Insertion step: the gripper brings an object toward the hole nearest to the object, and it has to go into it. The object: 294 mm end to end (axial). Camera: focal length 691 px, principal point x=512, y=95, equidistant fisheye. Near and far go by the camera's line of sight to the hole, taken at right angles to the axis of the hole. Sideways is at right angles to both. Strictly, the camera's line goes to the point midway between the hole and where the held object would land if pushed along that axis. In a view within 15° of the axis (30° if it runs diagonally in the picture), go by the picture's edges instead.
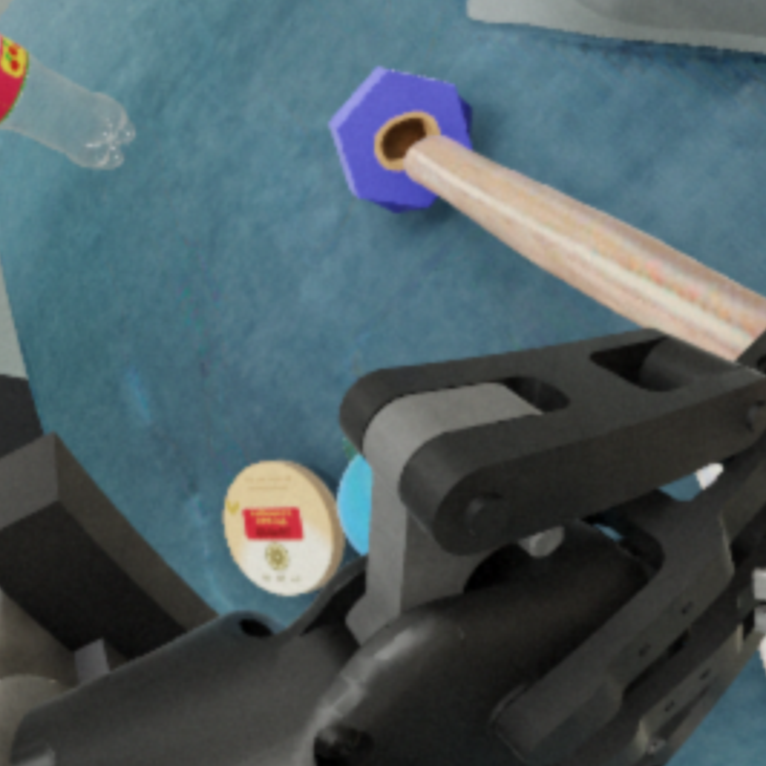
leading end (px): x=429, y=158
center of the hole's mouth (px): x=407, y=141
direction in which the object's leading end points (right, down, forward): [-0.47, -0.14, 0.87]
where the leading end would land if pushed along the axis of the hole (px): x=415, y=150
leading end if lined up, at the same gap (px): x=421, y=148
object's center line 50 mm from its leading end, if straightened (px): x=474, y=183
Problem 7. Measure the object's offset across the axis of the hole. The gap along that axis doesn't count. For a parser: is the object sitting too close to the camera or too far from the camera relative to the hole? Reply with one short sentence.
It is too far from the camera.
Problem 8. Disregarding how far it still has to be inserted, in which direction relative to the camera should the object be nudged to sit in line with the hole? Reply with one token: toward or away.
toward
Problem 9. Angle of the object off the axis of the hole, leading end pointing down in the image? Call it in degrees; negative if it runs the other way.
-1
